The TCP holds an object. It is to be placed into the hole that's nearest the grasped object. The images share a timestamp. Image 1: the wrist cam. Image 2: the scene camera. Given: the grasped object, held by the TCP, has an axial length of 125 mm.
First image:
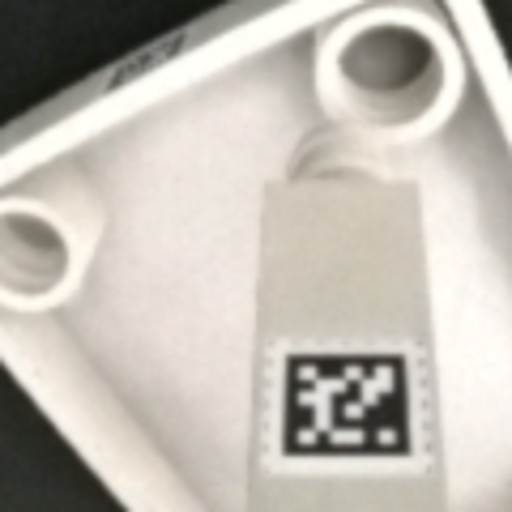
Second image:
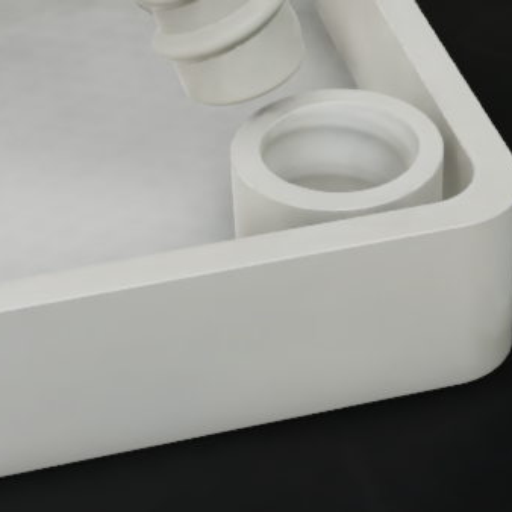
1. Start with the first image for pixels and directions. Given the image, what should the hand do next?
Swing the object's back end 16° closer to the camera, pivoting on its leading end. Move the object 12 mm right and 16 mm closer to the camera. Then push it straight in.
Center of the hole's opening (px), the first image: (389, 75)
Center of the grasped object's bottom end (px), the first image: (339, 153)
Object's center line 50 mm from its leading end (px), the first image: (342, 326)
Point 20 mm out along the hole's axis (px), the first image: (394, 108)
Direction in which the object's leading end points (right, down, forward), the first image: [-0.01, -0.83, 0.55]
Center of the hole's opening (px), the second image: (339, 145)
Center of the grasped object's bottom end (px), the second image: (246, 73)
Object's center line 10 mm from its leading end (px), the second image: (225, 19)
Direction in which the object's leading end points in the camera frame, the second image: [0.30, 0.77, 0.57]
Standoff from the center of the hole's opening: 5 mm
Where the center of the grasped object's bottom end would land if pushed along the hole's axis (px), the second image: (248, 99)
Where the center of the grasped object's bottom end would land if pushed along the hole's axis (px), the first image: (339, 145)
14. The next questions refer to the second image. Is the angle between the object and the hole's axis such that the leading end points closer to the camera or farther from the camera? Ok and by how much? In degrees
Closer, 4°
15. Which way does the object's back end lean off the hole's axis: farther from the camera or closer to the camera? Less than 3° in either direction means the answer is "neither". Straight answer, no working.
Farther
